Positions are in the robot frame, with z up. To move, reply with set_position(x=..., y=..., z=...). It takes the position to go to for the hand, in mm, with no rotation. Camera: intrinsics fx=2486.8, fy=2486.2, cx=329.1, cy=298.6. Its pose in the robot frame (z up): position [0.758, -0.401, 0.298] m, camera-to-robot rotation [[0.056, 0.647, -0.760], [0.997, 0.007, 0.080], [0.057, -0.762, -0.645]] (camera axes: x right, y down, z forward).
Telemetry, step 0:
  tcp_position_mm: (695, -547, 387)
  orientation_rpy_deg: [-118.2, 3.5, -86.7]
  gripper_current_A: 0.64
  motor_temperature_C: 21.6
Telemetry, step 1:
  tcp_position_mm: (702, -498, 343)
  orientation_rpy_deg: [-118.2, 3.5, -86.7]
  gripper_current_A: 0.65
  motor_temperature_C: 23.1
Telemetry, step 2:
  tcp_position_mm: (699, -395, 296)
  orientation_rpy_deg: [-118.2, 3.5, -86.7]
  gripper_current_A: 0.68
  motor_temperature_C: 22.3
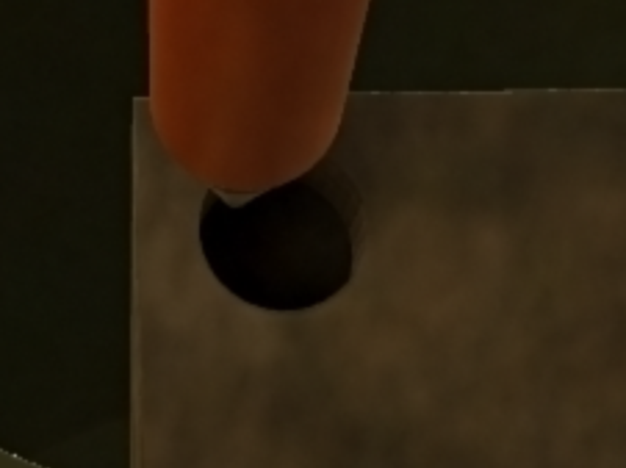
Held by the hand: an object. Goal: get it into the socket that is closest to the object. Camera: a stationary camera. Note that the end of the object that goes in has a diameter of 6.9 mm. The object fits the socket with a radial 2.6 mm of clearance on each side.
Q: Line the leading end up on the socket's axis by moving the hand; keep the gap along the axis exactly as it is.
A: set_position(x=700, y=-391, z=295)
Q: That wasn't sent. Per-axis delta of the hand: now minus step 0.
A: (4, 152, -91)
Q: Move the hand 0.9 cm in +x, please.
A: set_position(x=708, y=-395, z=296)
